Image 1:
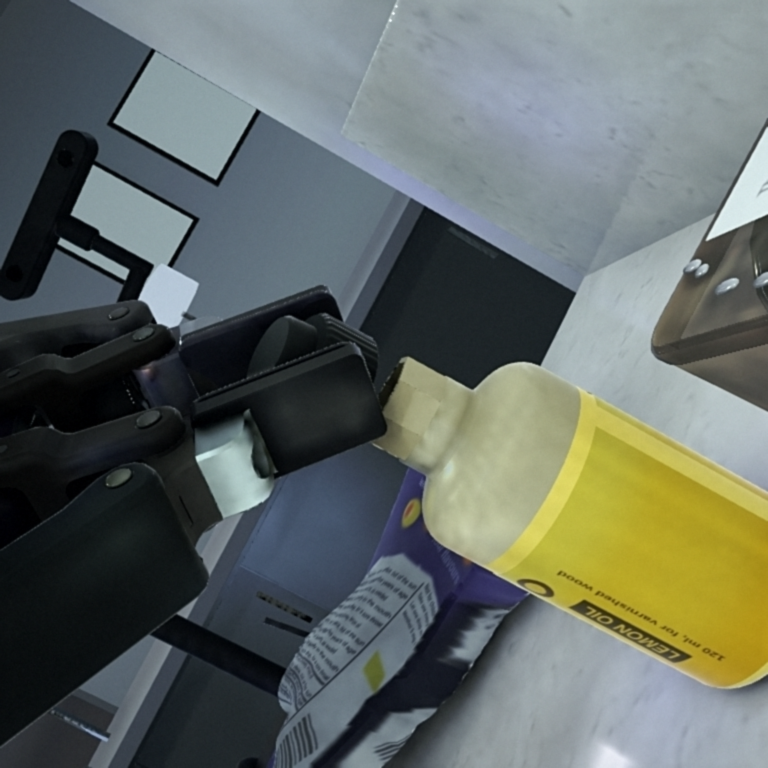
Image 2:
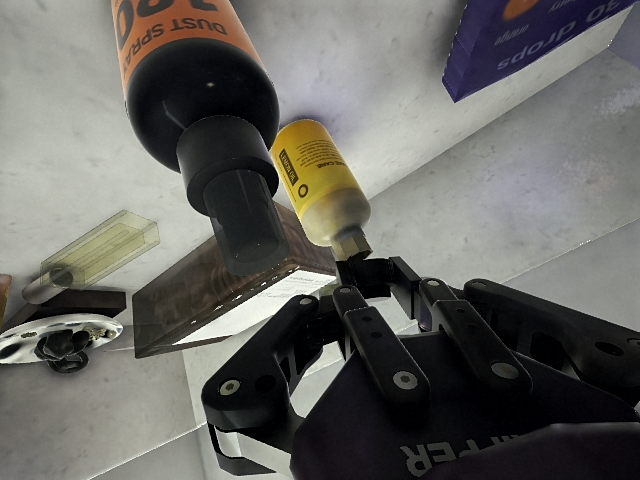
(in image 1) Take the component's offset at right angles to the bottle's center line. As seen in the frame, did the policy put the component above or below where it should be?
Below
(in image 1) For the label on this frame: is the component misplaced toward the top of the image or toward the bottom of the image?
Bottom
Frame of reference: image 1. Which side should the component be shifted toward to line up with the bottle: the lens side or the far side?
the lens side
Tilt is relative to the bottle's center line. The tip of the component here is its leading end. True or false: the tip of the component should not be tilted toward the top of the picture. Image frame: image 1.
True
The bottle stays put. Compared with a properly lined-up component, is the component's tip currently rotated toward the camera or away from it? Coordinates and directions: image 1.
The tip is rotated 18° away from the camera.
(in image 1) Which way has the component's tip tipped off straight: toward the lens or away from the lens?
Away from the lens, by 18°.
